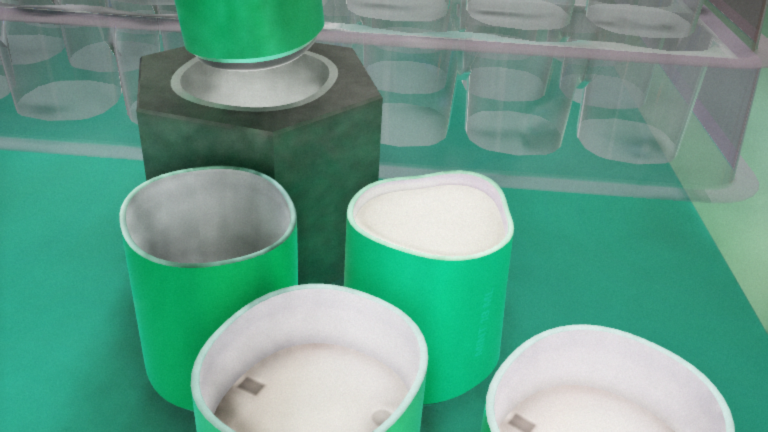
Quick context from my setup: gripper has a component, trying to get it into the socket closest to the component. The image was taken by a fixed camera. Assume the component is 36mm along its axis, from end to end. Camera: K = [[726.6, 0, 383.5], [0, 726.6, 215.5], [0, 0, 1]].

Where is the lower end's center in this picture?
(259, 51)

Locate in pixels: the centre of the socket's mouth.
(256, 74)

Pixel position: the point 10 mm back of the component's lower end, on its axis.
(251, 5)

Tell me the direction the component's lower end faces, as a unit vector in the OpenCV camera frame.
[0.06, 0.83, 0.55]

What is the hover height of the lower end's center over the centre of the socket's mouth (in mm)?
3

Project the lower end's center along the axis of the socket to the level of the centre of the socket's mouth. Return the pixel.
(259, 66)

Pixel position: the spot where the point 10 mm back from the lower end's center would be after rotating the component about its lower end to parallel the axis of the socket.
(257, 5)

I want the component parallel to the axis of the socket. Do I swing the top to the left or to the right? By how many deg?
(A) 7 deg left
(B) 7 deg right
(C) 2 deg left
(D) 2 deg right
B

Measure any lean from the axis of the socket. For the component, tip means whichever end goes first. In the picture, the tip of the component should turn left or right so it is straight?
left

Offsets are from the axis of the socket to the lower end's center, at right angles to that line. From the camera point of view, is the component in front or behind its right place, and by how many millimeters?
Behind, 5 mm

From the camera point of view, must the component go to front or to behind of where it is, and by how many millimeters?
To front, 5 mm

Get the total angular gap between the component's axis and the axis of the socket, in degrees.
7
